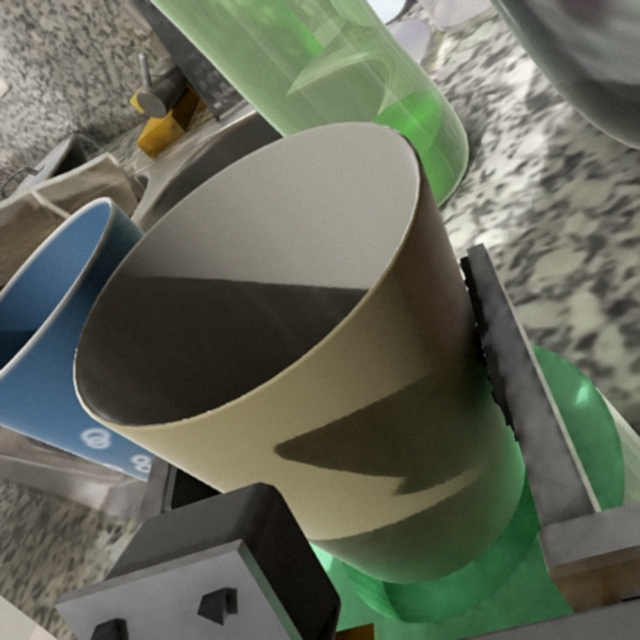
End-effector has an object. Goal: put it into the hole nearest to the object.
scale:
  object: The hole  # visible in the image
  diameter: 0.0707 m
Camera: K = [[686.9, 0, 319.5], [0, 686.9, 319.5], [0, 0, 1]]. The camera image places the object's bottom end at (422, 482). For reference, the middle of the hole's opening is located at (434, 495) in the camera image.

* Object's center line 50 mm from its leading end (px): (336, 378)
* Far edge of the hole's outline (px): (370, 446)
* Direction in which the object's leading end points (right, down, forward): [0.50, 0.64, 0.59]
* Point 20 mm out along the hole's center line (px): (392, 464)
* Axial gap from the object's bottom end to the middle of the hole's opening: 7 mm
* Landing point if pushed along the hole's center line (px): (437, 493)
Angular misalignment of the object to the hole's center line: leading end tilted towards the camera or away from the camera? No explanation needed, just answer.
Away
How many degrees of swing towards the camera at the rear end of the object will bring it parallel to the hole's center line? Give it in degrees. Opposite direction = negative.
-7
